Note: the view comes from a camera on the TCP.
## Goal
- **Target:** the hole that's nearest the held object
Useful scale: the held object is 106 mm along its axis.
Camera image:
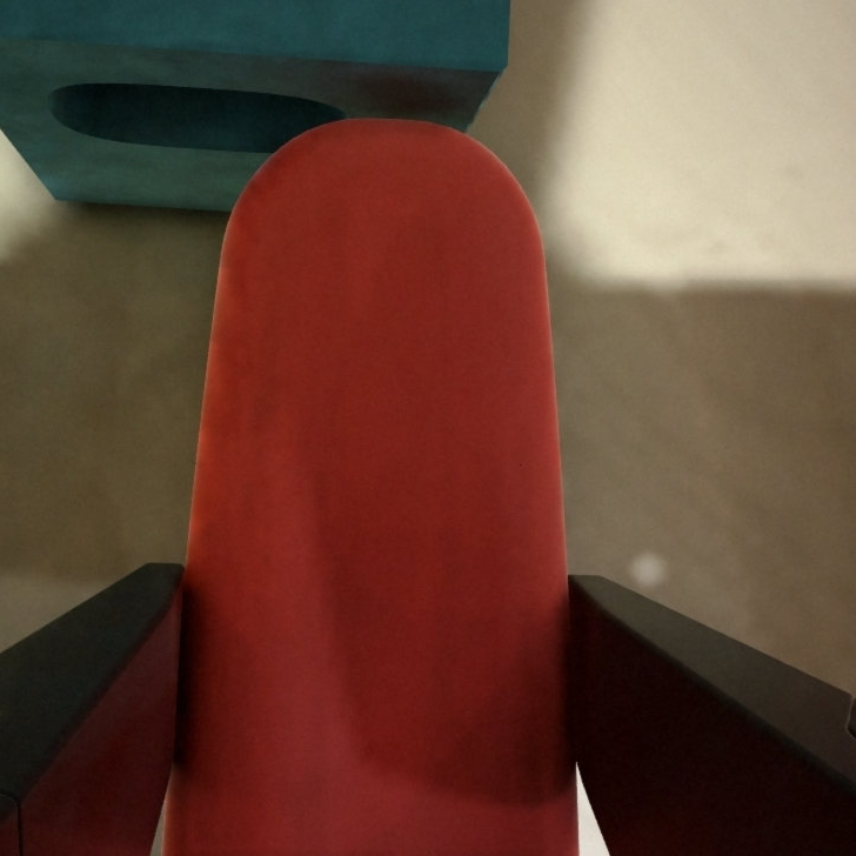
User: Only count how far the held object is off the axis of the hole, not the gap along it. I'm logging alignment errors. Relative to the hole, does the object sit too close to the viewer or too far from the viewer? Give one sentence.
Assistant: It sits too close to the viewer.
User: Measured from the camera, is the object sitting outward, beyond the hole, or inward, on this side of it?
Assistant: Inward
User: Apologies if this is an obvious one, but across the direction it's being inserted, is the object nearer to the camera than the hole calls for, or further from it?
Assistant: nearer
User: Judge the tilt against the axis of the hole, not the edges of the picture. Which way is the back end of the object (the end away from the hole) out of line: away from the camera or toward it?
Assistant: Toward it
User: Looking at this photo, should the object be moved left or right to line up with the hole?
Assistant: It should be moved left.
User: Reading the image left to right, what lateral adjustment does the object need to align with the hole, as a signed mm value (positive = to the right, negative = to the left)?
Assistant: -21 mm
